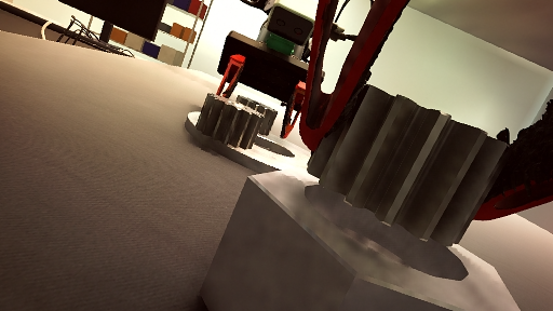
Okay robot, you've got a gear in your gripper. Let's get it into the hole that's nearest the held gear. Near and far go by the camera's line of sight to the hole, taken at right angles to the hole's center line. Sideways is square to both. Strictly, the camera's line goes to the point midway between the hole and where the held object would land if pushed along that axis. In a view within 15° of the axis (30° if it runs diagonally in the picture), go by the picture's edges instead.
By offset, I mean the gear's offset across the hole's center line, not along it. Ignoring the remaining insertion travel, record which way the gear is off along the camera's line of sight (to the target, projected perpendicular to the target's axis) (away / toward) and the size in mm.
Away, 2.3 mm
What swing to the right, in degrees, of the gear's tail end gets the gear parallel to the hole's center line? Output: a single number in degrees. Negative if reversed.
-1
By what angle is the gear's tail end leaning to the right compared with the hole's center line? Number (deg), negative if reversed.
1
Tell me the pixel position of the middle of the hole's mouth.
(381, 224)
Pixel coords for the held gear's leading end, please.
(377, 200)
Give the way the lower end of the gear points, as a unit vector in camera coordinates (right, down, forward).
[-0.40, 0.90, 0.18]
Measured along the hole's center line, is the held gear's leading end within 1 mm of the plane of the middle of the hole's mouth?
no
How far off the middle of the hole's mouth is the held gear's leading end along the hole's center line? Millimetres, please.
4.7 mm
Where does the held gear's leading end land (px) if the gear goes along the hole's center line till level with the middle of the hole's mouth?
(369, 215)
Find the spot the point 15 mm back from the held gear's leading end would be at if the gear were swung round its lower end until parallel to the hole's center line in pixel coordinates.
(402, 150)
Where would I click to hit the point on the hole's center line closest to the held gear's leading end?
(389, 208)
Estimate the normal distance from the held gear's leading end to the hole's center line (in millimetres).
4.2
